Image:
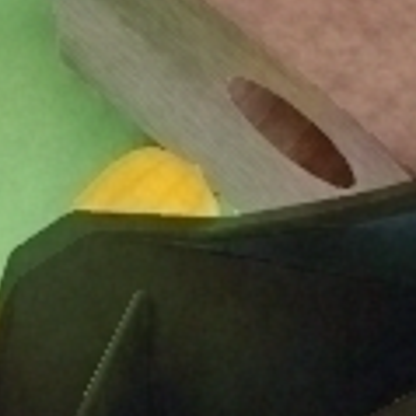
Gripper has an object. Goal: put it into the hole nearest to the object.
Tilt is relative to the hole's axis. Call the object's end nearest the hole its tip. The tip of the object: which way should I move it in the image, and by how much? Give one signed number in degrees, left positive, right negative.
3°

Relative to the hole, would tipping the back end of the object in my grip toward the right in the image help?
Yes

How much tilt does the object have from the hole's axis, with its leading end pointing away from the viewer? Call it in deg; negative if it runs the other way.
-4

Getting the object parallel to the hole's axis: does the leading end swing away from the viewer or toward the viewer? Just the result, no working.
away

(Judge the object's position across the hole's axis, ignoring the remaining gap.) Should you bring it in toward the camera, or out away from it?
In toward the camera

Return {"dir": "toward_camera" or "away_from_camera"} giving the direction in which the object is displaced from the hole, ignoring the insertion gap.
{"dir": "away_from_camera"}

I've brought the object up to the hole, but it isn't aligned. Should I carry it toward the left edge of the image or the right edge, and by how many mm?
The right edge, 6.7 mm
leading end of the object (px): [197, 164]
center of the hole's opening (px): [290, 133]
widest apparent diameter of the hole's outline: 165 px
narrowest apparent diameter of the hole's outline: 44 px
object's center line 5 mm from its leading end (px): [173, 190]
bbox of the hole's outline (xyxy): [226, 76, 355, 189]
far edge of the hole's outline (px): [275, 148]
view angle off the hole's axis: 75 degrees
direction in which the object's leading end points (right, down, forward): [0.69, -0.72, -0.06]

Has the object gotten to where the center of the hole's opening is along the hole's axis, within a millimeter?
no
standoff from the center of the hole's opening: 9.0 mm
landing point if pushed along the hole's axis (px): [238, 117]
